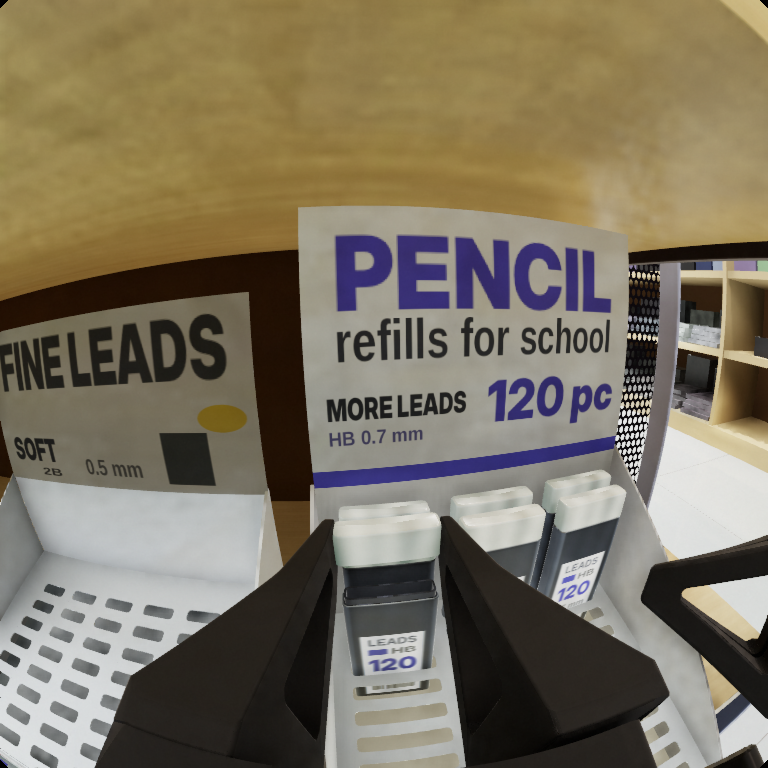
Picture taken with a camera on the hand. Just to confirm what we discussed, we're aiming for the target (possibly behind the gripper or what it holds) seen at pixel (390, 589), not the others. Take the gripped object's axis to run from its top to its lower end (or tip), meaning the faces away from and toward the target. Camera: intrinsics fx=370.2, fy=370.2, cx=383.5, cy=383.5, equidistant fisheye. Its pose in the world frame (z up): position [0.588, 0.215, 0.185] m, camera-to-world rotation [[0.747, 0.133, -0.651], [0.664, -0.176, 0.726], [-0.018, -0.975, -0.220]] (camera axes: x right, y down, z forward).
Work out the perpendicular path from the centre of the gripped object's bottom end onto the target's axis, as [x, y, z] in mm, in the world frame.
[0.4, 0.4, 0.0]
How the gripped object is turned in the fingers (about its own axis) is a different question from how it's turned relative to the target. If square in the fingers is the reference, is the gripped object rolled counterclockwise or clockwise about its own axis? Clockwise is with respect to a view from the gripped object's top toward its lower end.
Counterclockwise
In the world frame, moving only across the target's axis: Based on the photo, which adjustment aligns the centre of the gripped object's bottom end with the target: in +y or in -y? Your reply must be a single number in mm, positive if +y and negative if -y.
0.4
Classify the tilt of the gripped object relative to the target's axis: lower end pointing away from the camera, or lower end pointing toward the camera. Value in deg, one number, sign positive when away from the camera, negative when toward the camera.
2
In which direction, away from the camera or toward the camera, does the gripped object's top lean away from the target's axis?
Toward
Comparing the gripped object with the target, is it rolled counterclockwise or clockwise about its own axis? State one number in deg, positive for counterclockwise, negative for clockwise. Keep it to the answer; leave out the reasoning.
1
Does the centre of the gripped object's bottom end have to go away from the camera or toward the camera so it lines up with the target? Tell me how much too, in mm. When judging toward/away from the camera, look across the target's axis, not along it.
Away, 0.1 mm
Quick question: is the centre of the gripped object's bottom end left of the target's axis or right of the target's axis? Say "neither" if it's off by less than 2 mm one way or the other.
neither
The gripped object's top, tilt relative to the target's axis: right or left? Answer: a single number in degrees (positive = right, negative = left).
-1
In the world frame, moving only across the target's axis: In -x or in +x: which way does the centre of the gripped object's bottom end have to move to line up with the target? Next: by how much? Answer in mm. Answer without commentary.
+x, 0.4 mm
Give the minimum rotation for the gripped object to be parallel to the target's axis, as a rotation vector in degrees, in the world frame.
[-2, 0, 0]
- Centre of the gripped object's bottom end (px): (387, 554)
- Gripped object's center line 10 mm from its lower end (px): (386, 529)
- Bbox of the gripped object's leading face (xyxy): [335, 540, 441, 567]
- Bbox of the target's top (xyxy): [344, 579, 435, 600]
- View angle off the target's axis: 45°
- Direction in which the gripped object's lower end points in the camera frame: [0.03, 0.97, 0.25]
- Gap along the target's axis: 15.9 mm
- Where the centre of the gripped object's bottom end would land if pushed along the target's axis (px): (388, 590)
